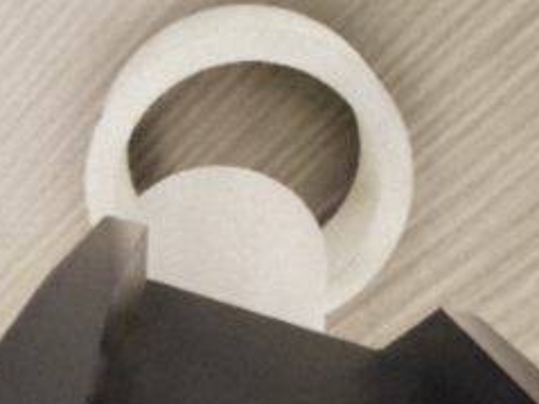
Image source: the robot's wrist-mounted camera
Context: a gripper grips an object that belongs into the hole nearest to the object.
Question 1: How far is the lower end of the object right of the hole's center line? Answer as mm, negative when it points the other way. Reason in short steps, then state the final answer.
Leading end at (216, 268), hole at (248, 192)
Gap along the axis ≈ 14.7 mm
Pushed straight in, it lands at (214, 217)
Its miss has a component of 36.0 px left
Scale that way ≈ 7.96 px/mm
Offset = 36.0 / 7.96 = 4.5 mm
So: -4.5
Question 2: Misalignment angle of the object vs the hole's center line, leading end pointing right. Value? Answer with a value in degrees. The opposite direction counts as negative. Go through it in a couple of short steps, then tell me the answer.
Leading end at (216, 268)
10 mm back along its center line: (220, 310)
If it were straight, that would be at (218, 310)
The difference has a component of 2.0 px right
At about 9.89 px/mm, that's 2.0 / 9.89 = 0.2 mm
Its rear end leans asin(0.2 / 10) = 1° that way, so its leading end points left
So: -1
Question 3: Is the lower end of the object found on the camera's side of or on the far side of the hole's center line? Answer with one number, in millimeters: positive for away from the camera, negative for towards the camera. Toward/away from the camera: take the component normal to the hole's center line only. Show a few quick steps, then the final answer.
Leading end at (216, 268), hole at (248, 192)
Gap along the axis ≈ 14.7 mm
Pushed straight in, it lands at (214, 217)
Its miss has a component of 22.0 px away from the camera
Scale that way ≈ 7.39 px/mm
Offset = 22.0 / 7.39 = 3.0 mm
So: +3.0
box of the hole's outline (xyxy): [118, 61, 379, 308]
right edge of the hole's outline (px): (381, 180)
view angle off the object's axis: 25°
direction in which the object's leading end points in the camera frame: [0.00, -0.39, 0.92]
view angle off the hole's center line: 21°
